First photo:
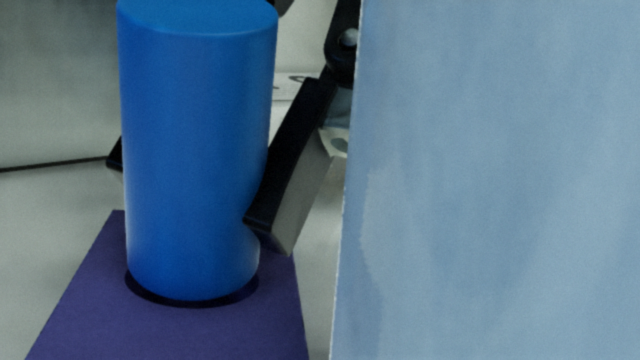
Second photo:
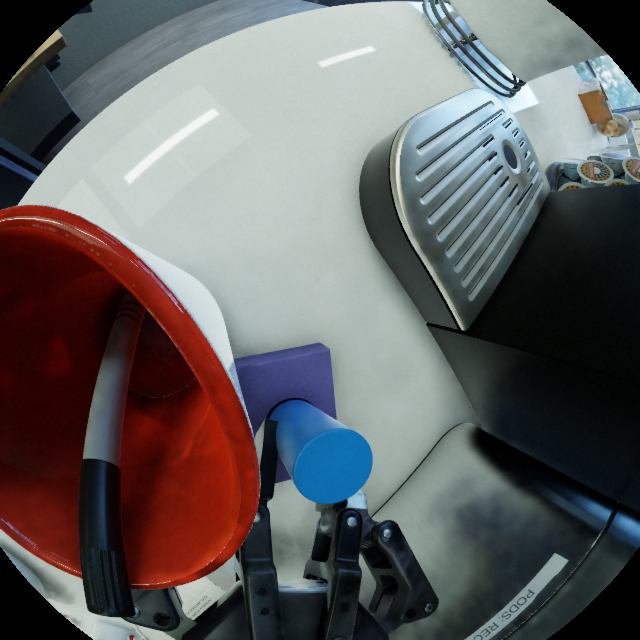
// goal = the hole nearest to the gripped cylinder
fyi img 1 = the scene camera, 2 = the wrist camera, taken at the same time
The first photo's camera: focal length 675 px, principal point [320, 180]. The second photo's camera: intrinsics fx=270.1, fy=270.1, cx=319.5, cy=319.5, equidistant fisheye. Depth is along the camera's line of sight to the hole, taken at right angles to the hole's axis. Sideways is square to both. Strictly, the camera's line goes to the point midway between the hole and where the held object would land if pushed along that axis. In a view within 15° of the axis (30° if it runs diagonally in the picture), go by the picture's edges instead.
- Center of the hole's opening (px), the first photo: [193, 277]
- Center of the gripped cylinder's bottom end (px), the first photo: [194, 259]
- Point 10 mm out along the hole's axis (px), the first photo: [195, 237]
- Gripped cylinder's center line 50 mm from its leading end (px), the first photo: [199, 52]
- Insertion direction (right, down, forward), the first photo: [-0.11, 0.95, 0.28]
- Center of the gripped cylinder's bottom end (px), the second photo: [294, 425]
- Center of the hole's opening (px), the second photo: [292, 422]
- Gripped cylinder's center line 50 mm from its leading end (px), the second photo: [325, 460]
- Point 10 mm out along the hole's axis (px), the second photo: [297, 431]
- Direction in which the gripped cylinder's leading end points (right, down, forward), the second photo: [-0.31, 0.11, 0.94]
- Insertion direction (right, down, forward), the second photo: [-0.34, -0.15, 0.93]
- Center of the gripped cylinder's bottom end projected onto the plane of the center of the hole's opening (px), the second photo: [292, 421]
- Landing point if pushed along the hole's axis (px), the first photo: [192, 278]
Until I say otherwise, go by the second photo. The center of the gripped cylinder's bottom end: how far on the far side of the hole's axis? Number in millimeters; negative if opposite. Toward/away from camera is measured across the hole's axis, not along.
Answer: 0
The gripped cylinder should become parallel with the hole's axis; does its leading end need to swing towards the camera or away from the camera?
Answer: Towards
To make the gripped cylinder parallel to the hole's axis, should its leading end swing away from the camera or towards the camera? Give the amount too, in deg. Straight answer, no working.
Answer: Towards, 14°
